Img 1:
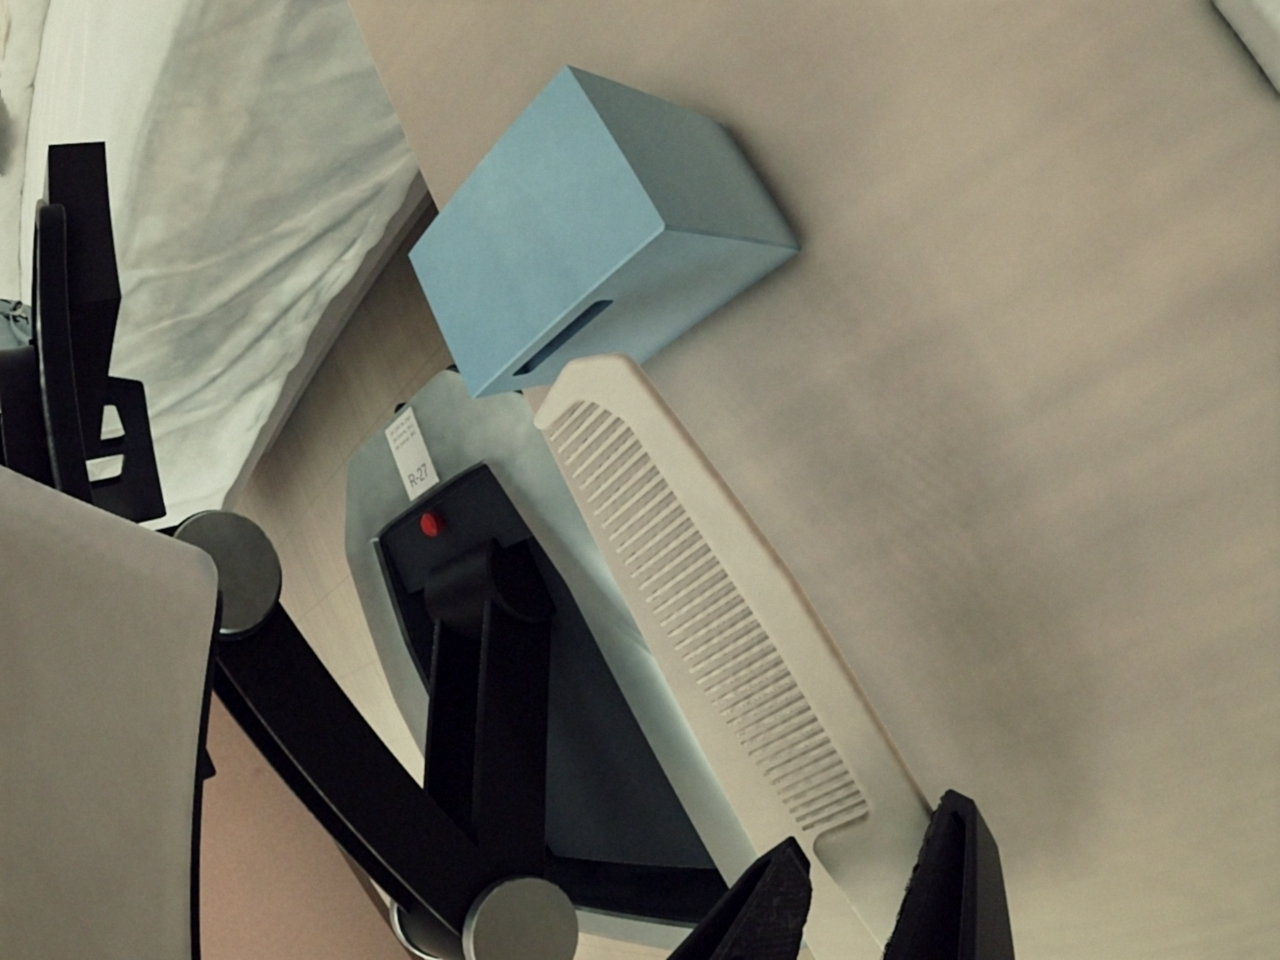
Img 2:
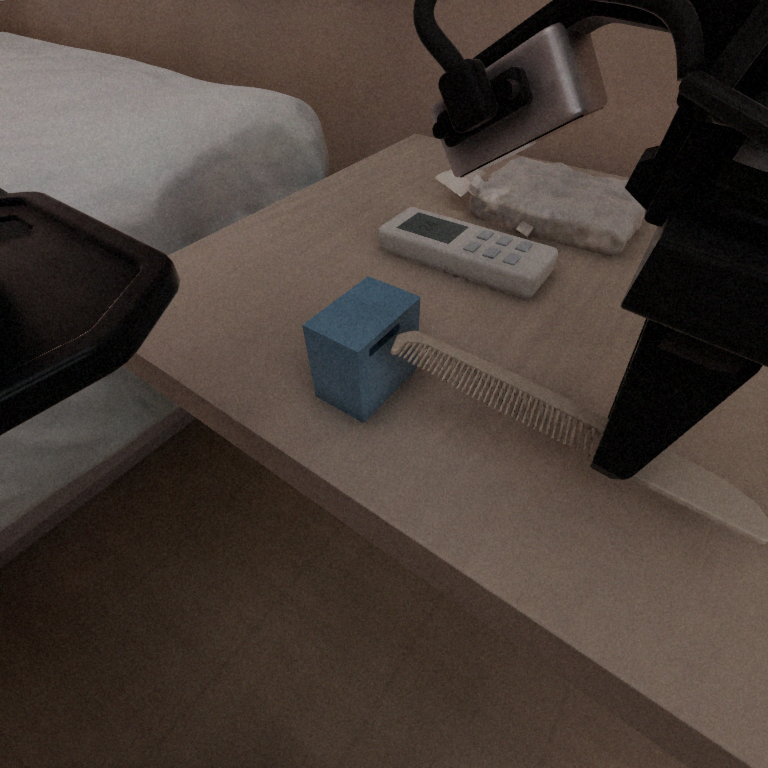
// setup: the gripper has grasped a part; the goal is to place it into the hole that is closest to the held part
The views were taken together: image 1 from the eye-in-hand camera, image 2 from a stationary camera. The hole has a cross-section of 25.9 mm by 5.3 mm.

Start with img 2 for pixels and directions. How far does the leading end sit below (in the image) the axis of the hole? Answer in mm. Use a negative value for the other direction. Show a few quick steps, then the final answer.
Leading end at (396, 336), hole at (384, 339)
Gap along the axis ≈ 5.8 mm
Pushed straight in, it lands at (387, 332)
Its miss has a component of 7.3 px up in the image
Scale that way ≈ 2.03 px/mm
Offset = 7.3 / 2.03 = 3.6 mm
Answer: -3.6
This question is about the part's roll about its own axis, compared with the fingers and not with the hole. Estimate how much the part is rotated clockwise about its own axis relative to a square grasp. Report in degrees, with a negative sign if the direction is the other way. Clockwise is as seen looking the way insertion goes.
-1
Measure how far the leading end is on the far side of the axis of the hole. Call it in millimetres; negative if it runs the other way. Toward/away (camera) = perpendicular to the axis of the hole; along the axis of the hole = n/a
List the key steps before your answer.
Img 2: leading end at (396, 336), hole at (384, 339)
Img 1: leading end at (569, 363), hole at (560, 339)
Let g be the gap along the axis, d the offset away from img 2's camera, and s the offset downward in img 2
s ≈ -3.6 mm
In img 2 it looks 4.7 mm out along the axis: 0.89 g + 0.46 d = 4.7
In img 1 it looks -0.4 mm across the axis (right is positive): 0.99 d - 0.11 s = -0.4
Solving: g = 5.7 mm, d = -0.8 mm
Answer: -0.8
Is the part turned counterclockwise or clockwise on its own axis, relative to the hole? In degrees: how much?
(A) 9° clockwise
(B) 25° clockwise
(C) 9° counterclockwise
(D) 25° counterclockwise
A
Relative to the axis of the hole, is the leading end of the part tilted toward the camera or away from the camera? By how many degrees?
5° toward
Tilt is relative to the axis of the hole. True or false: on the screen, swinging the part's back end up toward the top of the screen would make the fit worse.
False
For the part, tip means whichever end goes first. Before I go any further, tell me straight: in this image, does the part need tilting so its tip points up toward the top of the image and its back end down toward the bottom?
No
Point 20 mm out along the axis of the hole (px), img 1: (609, 438)
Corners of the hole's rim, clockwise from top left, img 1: (509, 376), (596, 300), (616, 299), (529, 373)
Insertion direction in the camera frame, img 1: [-0.45, -0.89, 0.07]
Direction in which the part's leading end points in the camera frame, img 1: [-0.53, -0.85, 0.01]
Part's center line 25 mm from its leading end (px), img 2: (441, 359)
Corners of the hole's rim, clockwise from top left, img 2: (368, 349), (399, 322), (399, 330), (369, 357)
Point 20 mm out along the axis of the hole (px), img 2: (418, 355)
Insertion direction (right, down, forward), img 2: [-0.81, -0.41, 0.42]
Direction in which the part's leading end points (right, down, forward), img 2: [-0.82, -0.46, 0.33]
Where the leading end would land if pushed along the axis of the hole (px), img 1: (554, 335)
